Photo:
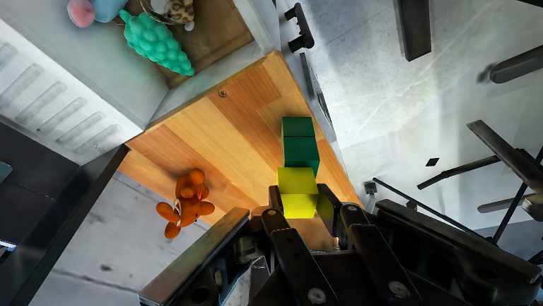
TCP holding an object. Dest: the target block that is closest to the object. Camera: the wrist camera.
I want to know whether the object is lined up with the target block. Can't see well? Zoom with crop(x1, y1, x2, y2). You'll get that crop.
crop(250, 130, 350, 230)
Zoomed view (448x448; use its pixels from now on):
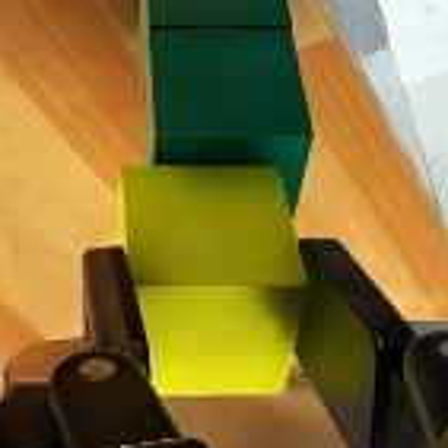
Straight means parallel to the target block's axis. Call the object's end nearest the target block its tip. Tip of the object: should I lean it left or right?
Right.
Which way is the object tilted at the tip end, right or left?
Left
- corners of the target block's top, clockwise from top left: (154, 135), (316, 135), (292, 233), (147, 232)
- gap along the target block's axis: 4.2 mm
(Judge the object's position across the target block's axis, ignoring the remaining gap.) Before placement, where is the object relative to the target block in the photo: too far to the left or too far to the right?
It's too far to the left.
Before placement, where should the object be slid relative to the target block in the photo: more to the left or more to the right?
It should be slid more to the right.
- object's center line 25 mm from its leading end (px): (208, 323)
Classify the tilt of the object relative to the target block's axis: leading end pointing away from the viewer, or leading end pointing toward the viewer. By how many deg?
away, 9 degrees
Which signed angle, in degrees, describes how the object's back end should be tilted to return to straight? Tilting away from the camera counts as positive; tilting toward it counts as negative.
+9°
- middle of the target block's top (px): (227, 186)
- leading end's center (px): (192, 221)
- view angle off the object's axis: 45 degrees
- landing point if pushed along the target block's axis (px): (191, 204)
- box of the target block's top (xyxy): [147, 135, 316, 233]
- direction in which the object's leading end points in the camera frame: [-0.03, -0.60, 0.80]
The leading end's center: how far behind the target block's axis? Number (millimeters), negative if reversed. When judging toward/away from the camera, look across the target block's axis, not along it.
4.3
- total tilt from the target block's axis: 9 degrees
